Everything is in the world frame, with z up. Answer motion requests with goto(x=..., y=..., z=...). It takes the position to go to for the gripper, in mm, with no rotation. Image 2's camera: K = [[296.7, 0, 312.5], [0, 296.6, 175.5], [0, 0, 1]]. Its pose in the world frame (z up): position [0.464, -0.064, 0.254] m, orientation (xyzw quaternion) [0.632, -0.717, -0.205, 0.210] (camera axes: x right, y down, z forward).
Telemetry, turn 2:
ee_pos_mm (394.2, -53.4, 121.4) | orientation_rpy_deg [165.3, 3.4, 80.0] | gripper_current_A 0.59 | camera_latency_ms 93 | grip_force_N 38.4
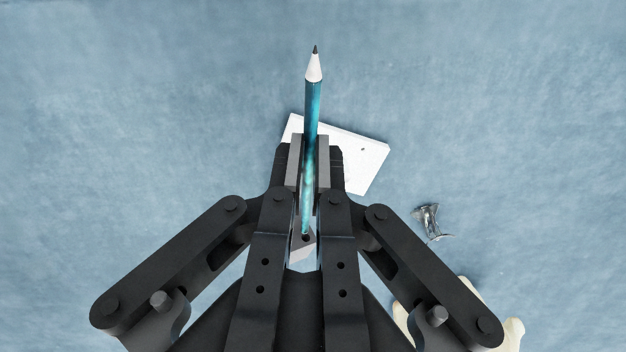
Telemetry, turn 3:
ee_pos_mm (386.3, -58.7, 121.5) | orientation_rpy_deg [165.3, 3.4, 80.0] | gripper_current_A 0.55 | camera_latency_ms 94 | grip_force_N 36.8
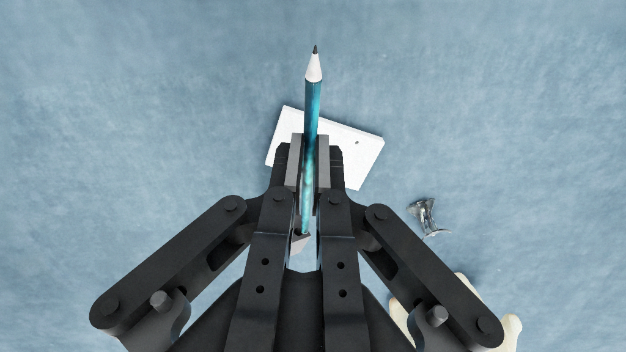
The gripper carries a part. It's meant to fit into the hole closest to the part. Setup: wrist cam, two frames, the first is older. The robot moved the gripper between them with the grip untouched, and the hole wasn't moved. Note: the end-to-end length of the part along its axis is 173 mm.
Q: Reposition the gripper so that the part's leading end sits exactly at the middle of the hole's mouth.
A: goto(x=385.9, y=-53.5, z=121.4)
